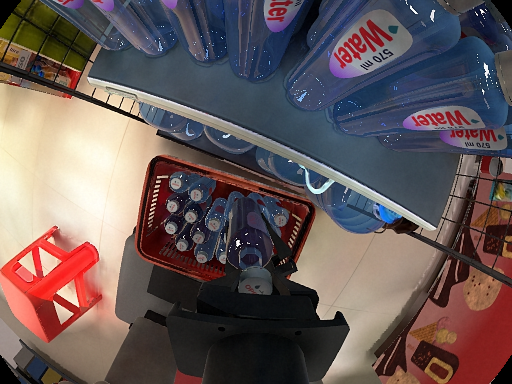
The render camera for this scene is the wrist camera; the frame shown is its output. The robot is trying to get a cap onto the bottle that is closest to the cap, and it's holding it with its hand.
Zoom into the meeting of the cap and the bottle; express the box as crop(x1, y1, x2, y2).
crop(210, 220, 310, 320)
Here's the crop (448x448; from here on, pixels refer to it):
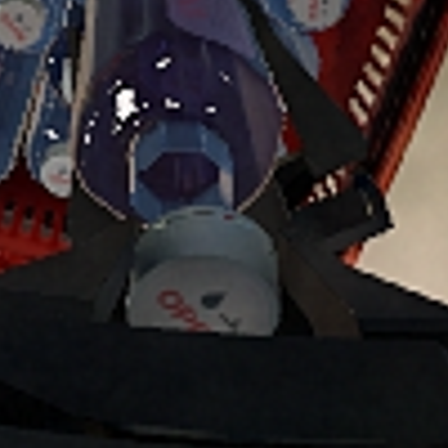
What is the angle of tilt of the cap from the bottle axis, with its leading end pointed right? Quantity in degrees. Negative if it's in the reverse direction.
+5
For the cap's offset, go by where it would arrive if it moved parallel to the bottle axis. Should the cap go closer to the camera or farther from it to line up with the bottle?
Closer
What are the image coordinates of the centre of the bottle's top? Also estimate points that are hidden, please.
[182, 191]
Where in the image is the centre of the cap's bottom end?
[204, 265]
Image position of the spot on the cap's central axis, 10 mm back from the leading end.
[203, 290]
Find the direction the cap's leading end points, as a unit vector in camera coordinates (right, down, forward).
[0.01, -0.17, 0.99]
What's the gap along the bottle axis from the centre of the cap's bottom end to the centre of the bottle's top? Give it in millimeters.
29.2 mm
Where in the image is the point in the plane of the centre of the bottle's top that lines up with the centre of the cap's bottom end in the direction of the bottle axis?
[195, 201]
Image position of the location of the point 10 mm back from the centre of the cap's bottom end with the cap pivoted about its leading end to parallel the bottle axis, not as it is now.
[207, 291]
